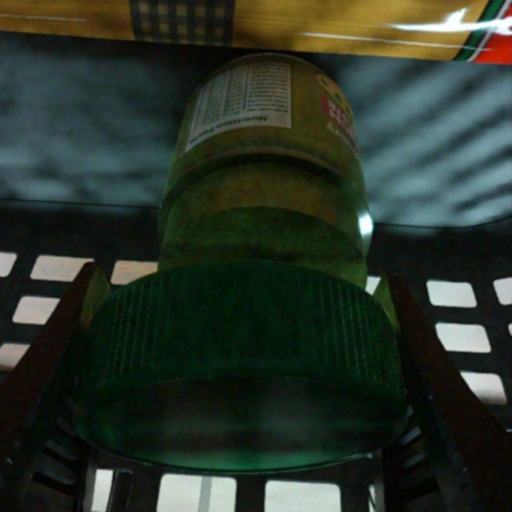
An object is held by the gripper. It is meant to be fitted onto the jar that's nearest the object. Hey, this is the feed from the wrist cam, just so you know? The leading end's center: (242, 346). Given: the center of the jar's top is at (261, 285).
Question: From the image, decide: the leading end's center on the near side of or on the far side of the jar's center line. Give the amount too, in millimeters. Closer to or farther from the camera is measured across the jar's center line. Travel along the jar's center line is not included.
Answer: Near side, 11 mm

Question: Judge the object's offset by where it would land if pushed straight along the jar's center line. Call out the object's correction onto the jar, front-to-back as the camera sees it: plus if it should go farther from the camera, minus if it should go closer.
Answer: +11 mm

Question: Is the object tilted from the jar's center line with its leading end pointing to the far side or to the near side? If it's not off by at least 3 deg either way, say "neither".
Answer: Near side
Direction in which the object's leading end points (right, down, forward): [-0.01, -0.80, 0.60]
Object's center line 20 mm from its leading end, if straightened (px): (235, 433)

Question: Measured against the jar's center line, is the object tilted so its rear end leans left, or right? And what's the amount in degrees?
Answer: Right, 3.4 deg
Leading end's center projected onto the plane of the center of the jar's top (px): (249, 257)

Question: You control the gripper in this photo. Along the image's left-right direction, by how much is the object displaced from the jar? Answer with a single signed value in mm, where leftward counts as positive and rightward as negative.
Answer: +4 mm
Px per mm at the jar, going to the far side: 2.2

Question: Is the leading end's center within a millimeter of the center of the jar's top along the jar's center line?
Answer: No
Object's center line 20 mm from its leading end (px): (241, 436)
